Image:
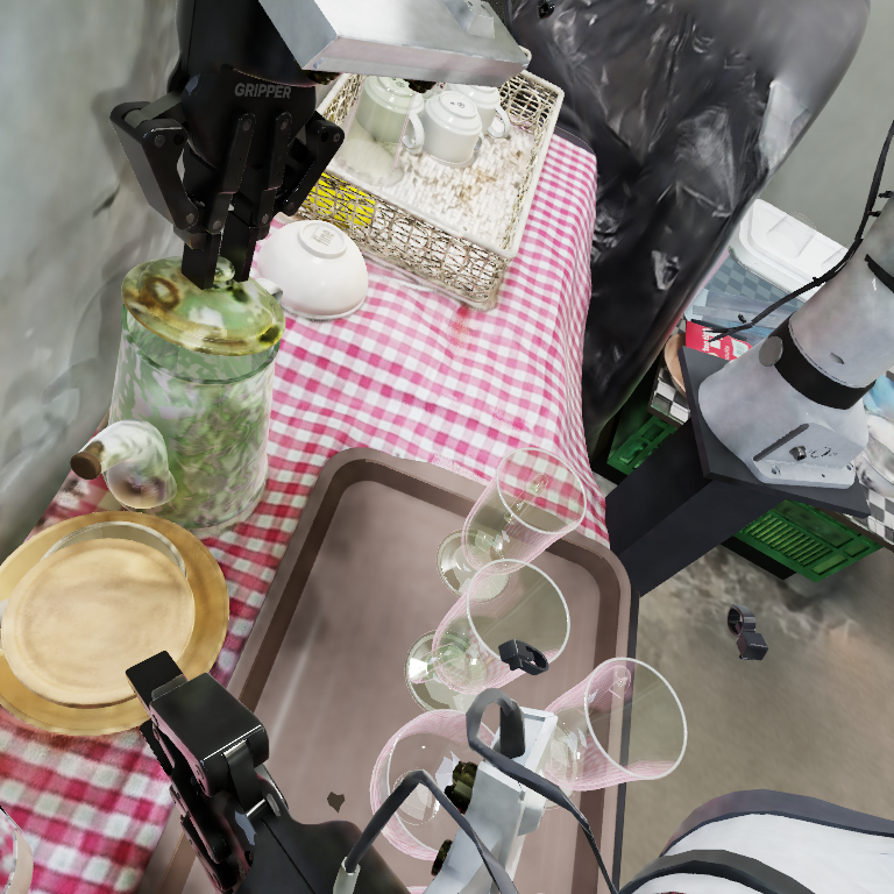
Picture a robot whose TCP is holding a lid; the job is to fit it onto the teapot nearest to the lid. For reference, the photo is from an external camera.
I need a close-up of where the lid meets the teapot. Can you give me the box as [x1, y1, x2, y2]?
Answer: [80, 210, 350, 480]
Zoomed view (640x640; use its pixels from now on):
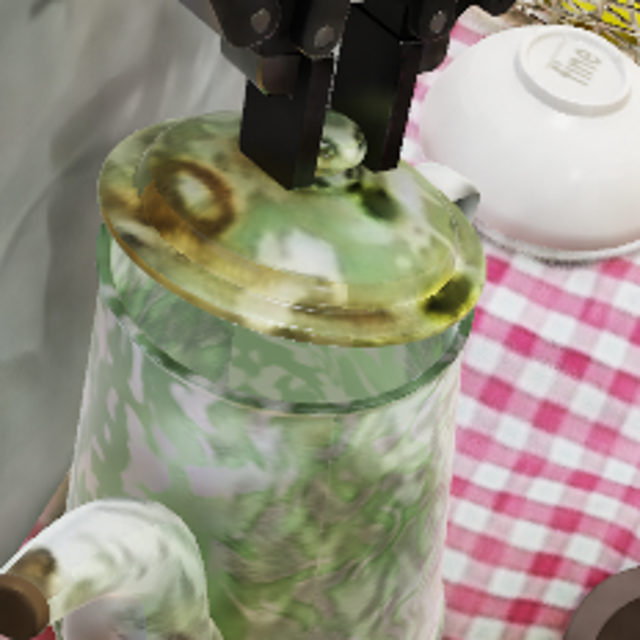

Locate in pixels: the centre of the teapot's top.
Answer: (293, 270)

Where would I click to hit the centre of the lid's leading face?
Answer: (299, 231)

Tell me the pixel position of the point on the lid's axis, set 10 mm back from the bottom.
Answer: (306, 199)

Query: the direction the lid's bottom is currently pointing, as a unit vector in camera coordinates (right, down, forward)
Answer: [-0.38, 0.70, 0.60]

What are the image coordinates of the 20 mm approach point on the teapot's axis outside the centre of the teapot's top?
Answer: (300, 218)

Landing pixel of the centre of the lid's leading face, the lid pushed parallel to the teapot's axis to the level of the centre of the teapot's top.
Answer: (294, 271)

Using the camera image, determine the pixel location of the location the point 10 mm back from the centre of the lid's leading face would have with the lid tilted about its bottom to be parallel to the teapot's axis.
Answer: (302, 204)

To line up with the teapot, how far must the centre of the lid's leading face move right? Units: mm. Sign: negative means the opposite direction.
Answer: -0.2

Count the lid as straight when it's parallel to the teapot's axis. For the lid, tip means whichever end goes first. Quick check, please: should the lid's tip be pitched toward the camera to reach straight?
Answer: No

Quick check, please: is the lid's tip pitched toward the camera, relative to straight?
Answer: Yes

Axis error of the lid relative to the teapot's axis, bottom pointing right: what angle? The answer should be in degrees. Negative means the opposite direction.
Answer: -4.0
